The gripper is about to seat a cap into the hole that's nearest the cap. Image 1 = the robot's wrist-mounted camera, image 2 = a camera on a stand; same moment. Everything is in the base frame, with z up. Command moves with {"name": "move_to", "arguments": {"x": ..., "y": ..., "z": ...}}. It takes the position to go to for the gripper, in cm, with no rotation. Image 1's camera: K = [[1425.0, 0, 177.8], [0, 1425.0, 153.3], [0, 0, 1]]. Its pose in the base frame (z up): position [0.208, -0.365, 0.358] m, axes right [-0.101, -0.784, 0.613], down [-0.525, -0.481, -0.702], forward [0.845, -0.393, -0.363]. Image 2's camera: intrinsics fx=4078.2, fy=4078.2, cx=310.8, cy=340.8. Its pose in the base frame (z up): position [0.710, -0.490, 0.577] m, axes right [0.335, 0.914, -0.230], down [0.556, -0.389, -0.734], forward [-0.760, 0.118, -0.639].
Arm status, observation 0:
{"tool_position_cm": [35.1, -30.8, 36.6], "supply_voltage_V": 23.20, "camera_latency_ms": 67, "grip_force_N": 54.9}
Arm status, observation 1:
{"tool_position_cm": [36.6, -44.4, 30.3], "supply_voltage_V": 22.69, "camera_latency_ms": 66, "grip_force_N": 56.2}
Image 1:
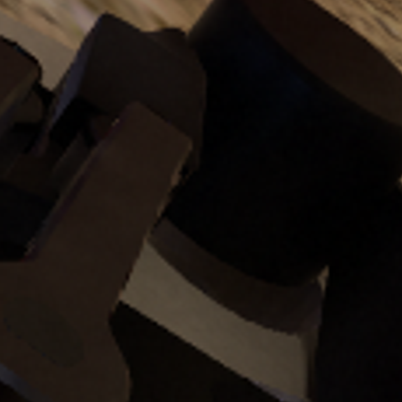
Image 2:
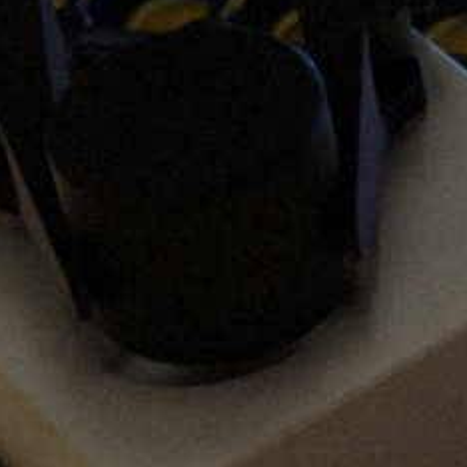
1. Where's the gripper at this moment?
[36.6, -44.4, 30.3]
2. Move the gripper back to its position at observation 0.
{"name": "move_to", "arguments": {"x": 35.1, "y": -30.8, "z": 36.6}}
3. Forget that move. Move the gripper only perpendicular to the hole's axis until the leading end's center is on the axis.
{"name": "move_to", "arguments": {"x": 36.4, "y": -44.5, "z": 30.3}}
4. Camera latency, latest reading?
66 ms
